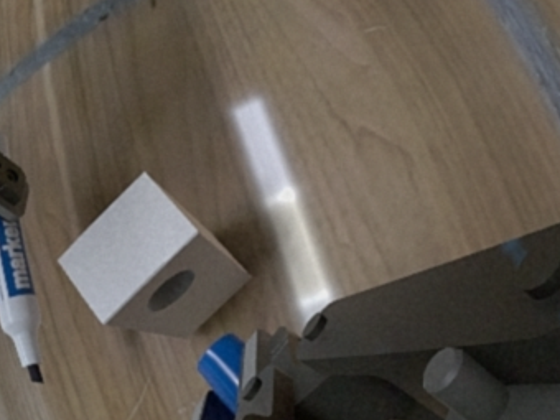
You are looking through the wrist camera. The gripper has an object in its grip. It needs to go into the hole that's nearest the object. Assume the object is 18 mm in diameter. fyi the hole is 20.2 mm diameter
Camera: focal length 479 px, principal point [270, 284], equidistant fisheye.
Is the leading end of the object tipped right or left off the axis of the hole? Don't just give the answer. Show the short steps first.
Leading end at [216, 352]
10 mm back along its center line: [240, 375]
If it were straight, that would be at [238, 377]
The difference has a component of 2.6 px right
At about 3.49 px/mm, that's 2.6 / 3.49 = 0.7 mm
Its rear end leans asin(0.7 / 10) = 4° that way, so its leading end points left
So: left

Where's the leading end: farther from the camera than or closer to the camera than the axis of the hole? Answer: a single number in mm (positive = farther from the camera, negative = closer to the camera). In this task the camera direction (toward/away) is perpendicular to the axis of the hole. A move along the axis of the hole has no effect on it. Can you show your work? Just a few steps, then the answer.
Leading end at [216, 352], hole at [171, 291]
Gap along the axis ≈ 28.5 mm
Pushed straight in, it lands at [157, 282]
Its miss has a component of 15.6 px closer to the camera
Scale that way ≈ 1.16 px/mm
Offset = 15.6 / 1.16 = 13.4 mm
So: -13.4

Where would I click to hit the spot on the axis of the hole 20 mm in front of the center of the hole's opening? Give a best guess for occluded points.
[209, 335]
